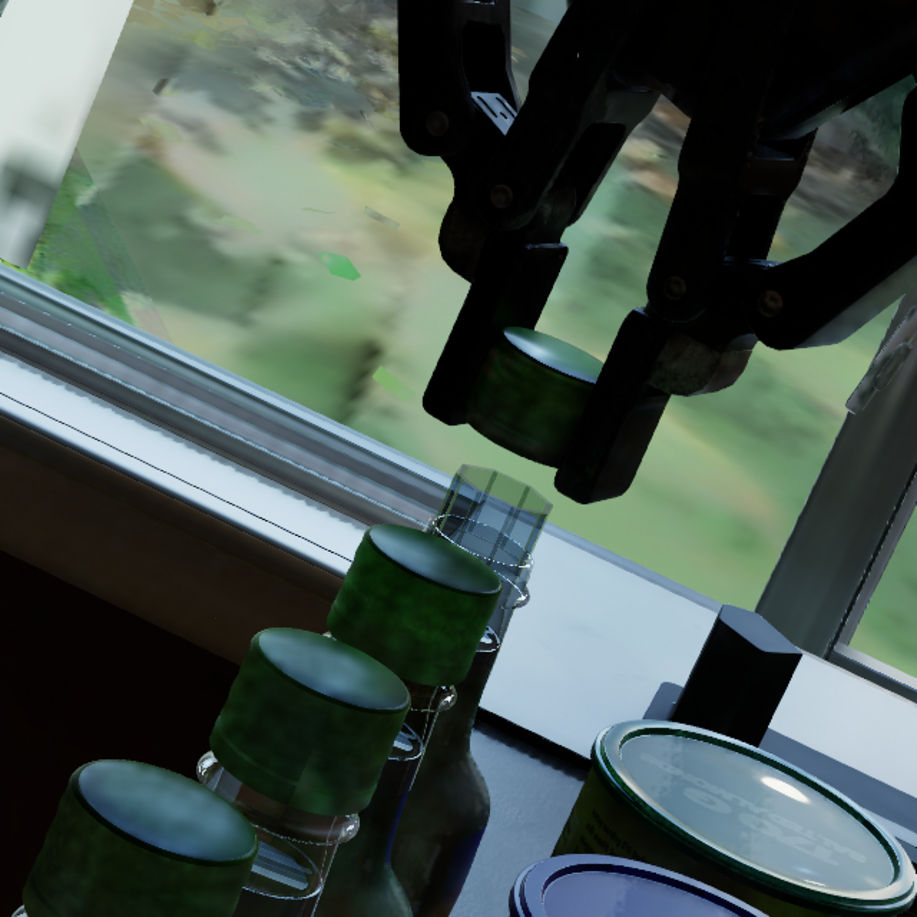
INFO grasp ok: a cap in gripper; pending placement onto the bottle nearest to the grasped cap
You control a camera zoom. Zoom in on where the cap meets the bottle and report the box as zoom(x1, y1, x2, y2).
zoom(330, 300, 600, 570)
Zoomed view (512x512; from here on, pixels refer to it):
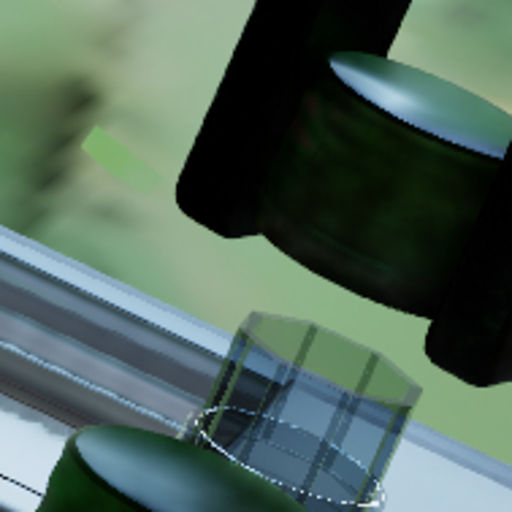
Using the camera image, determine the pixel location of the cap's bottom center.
(367, 263)
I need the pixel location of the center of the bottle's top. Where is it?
(331, 358)
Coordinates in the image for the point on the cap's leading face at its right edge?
(484, 316)
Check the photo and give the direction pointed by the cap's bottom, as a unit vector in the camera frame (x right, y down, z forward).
[-0.39, 0.88, 0.27]
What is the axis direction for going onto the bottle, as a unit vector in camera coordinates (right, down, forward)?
[-0.38, 0.88, 0.27]
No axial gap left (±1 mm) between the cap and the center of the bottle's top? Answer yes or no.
No
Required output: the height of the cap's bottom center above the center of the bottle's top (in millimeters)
11.1
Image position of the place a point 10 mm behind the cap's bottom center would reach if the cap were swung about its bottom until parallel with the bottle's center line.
(406, 174)
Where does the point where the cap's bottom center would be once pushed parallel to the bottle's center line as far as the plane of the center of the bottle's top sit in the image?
(324, 360)
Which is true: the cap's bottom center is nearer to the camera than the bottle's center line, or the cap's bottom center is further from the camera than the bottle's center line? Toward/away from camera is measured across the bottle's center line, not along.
Nearer
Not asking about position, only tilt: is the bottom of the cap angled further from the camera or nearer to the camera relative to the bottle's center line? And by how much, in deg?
0°
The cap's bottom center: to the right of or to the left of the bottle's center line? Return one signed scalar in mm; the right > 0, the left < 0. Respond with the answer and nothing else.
-0.5
